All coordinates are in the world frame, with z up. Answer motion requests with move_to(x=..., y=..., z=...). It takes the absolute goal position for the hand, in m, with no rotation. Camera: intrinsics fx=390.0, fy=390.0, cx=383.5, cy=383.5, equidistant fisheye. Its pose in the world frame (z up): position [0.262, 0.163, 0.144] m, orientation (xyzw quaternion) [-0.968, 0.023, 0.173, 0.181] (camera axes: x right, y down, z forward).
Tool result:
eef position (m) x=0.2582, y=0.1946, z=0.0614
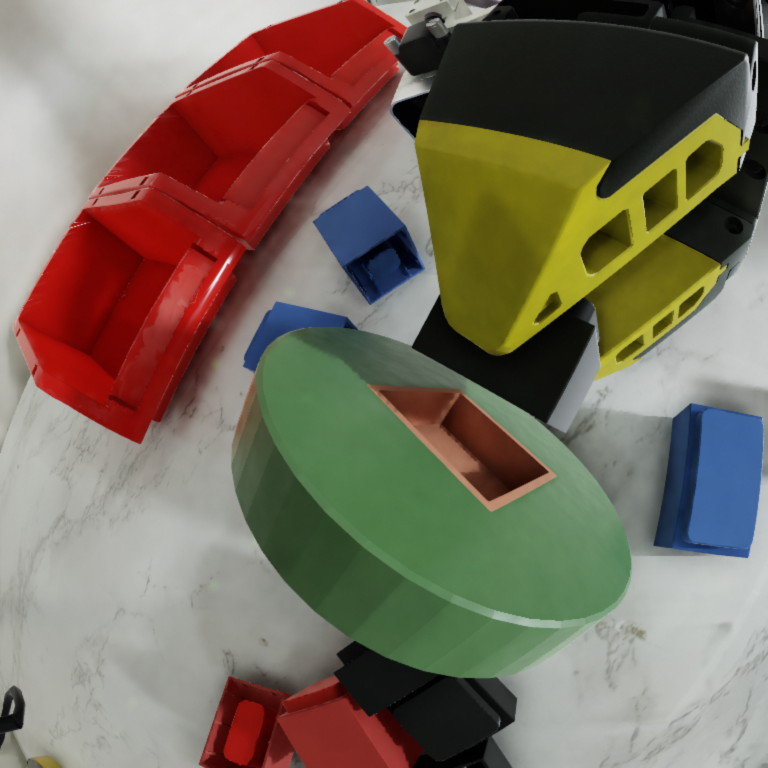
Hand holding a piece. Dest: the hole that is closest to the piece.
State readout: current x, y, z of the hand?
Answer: x=0.2582, y=0.1946, z=0.0614
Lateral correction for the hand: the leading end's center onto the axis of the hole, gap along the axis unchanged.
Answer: move_to(x=0.2585, y=0.1943, z=0.0615)
